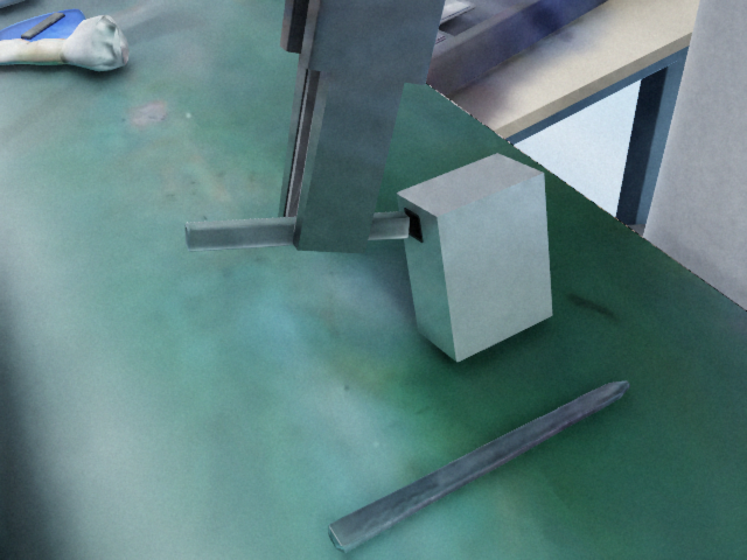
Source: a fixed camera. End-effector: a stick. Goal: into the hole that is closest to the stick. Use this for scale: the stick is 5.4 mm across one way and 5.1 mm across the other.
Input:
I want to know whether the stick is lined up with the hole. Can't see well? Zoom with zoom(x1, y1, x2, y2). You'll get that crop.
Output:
zoom(350, 130, 470, 250)
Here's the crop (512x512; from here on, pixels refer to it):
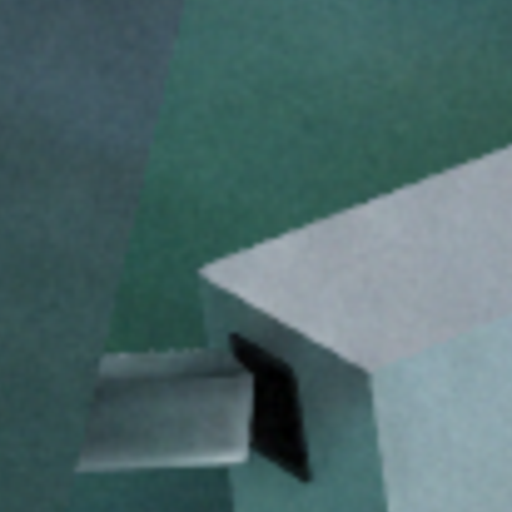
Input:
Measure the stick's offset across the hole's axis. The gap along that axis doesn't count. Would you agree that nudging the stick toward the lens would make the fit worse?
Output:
No
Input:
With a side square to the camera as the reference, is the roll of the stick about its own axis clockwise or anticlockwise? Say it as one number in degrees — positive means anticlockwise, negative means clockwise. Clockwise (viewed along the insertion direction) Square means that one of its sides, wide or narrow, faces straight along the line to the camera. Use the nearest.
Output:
-20.7
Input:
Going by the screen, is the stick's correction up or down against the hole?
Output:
The correction is down on the screen.
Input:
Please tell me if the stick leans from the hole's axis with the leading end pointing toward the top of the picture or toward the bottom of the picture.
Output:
down
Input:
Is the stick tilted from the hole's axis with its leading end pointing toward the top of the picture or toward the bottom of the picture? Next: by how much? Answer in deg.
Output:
17.6 degrees down
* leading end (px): (236, 405)
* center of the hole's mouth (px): (270, 407)
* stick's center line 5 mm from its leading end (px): (153, 410)
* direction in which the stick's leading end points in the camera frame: [0.94, -0.08, 0.33]
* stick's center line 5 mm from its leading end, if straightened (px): (161, 436)
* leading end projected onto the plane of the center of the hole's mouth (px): (253, 398)
